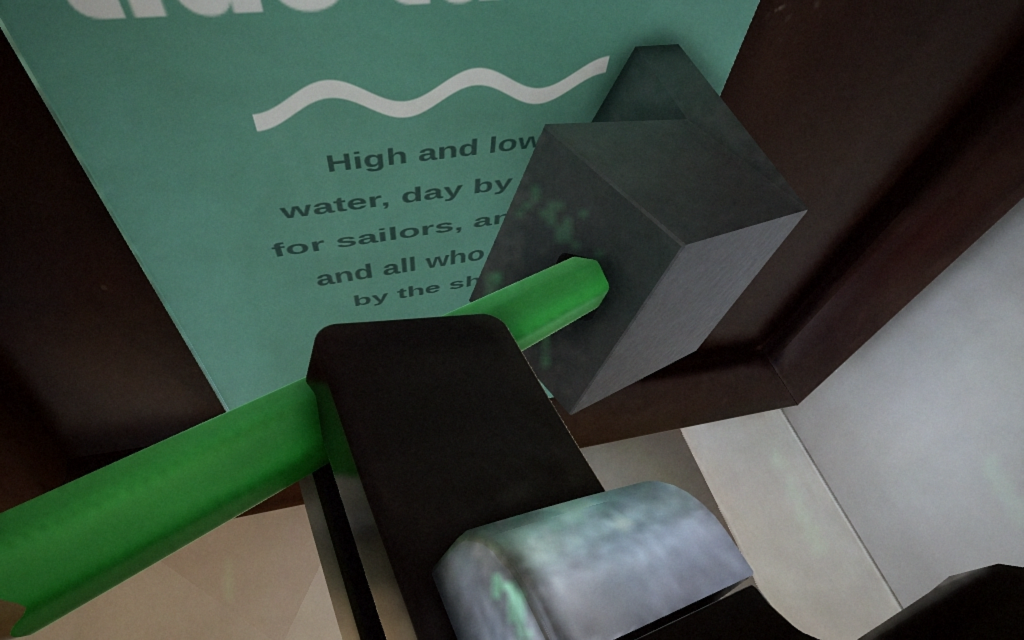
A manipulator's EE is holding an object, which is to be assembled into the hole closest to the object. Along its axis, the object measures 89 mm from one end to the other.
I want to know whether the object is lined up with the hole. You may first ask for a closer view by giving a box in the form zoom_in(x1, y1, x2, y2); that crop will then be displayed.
zoom_in(460, 170, 770, 480)
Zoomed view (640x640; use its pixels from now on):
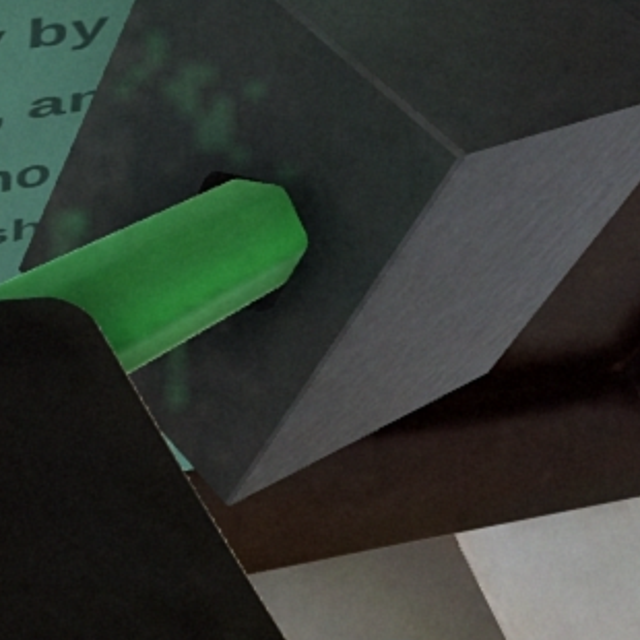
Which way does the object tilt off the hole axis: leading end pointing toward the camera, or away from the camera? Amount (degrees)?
Away, 4 degrees
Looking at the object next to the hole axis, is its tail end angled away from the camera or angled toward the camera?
Toward
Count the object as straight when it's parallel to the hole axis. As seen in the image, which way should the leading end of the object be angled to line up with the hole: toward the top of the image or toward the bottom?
bottom
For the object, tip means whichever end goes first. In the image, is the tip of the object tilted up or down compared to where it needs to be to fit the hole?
up
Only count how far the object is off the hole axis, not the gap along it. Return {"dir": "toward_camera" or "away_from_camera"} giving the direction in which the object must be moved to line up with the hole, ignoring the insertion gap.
{"dir": "away_from_camera"}
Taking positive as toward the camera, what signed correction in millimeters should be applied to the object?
-7.3 mm
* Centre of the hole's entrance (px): [238, 241]
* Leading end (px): [259, 231]
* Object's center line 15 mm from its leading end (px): [141, 291]
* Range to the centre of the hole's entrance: 11.0 cm
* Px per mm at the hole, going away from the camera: 9.0
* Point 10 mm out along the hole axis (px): [157, 266]
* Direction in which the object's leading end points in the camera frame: [0.62, -0.32, 0.71]
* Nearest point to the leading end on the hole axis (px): [195, 255]
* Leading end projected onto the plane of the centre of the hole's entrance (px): [303, 218]
